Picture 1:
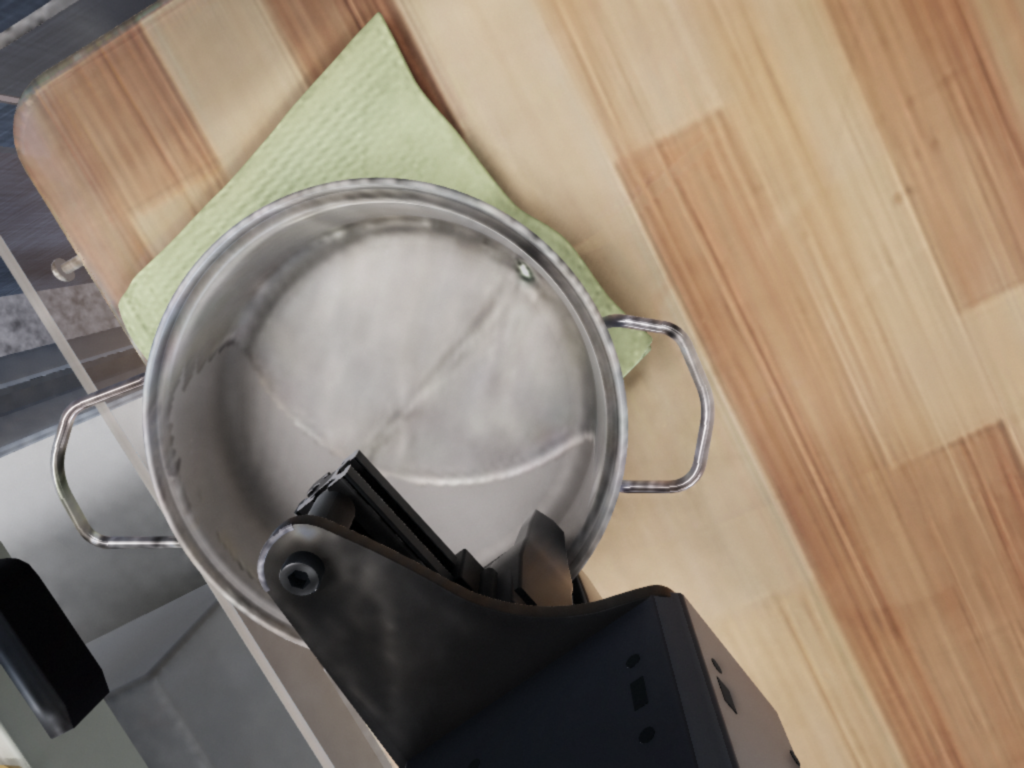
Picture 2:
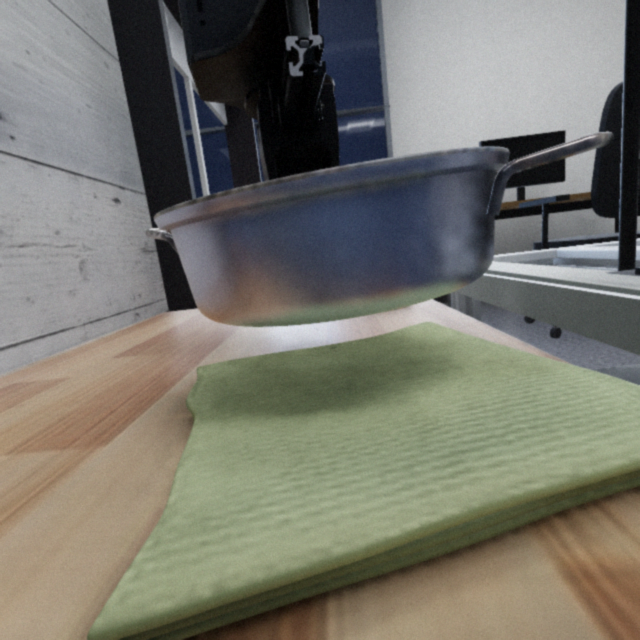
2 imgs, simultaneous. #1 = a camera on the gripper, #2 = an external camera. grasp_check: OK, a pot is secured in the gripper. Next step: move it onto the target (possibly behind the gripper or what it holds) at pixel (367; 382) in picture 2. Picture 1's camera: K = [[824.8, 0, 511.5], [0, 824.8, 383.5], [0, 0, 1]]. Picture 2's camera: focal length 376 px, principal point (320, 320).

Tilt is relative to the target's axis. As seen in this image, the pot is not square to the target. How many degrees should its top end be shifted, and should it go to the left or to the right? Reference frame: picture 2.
3 degrees, to the right

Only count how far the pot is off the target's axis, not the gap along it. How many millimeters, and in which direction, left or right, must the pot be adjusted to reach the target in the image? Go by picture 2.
4.6 mm, right

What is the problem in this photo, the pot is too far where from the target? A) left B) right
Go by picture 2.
A

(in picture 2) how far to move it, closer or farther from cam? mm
closer, 18.7 mm

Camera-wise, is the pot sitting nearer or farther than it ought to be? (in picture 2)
farther

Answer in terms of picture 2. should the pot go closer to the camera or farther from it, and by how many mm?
closer to the camera, 18.7 mm

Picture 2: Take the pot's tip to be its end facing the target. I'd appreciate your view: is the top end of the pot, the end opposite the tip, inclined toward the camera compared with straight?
Yes

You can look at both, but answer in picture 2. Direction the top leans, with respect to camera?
Toward the camera.

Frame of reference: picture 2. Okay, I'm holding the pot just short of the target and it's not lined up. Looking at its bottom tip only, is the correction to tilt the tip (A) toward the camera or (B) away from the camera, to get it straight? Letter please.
A
